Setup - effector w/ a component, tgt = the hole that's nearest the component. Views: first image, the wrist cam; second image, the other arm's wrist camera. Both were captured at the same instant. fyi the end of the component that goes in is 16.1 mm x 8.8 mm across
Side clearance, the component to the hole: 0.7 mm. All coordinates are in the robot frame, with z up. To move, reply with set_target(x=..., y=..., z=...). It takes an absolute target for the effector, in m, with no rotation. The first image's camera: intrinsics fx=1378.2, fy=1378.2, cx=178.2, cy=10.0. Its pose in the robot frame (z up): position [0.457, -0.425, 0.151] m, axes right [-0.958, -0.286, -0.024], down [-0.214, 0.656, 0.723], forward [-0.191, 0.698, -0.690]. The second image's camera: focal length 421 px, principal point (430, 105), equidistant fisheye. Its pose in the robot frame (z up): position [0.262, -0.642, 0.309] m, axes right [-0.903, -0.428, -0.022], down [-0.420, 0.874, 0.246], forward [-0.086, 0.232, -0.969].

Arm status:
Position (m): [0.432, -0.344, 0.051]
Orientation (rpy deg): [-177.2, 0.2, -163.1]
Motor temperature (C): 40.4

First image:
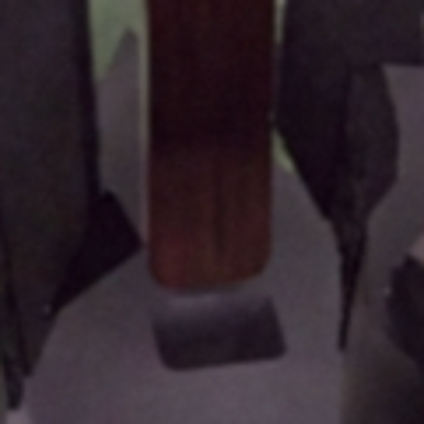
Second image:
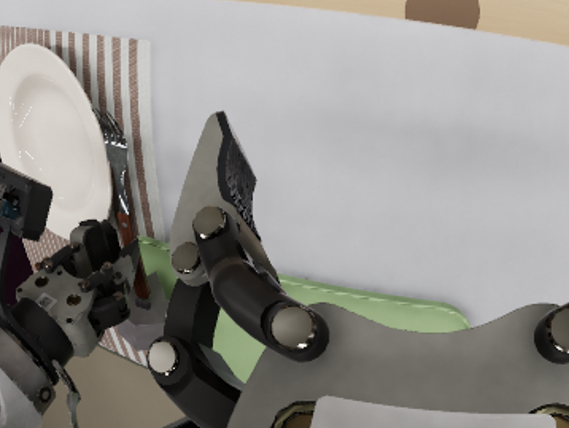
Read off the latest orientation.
[-177.2, 0.2, -163.1]

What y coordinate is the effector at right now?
-0.344 m
